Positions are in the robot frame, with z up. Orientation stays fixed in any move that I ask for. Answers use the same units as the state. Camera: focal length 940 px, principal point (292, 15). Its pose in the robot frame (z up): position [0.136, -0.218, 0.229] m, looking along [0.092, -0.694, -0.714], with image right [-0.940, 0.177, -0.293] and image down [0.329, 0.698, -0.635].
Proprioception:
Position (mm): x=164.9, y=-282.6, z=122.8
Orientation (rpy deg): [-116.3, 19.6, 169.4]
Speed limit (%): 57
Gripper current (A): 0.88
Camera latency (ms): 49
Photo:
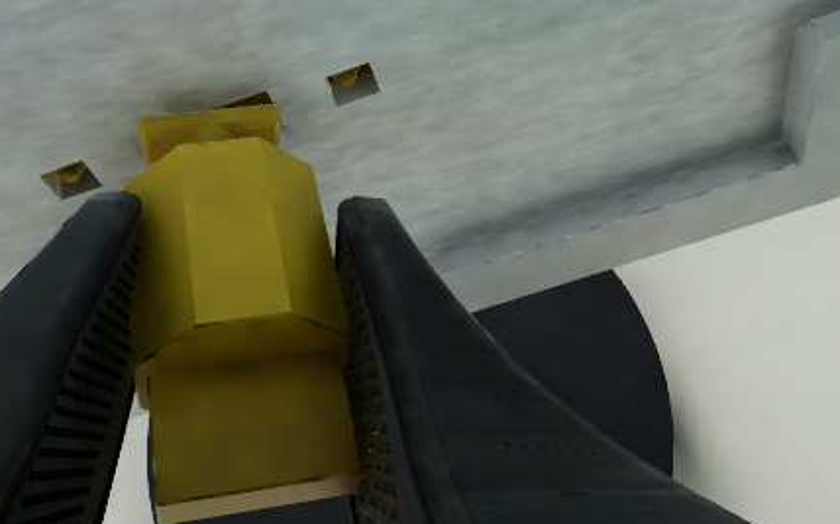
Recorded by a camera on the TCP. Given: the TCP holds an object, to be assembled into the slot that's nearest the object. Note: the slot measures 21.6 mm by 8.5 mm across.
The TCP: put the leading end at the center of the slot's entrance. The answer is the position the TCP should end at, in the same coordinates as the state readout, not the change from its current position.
x=166.7, y=-285.3, z=116.7
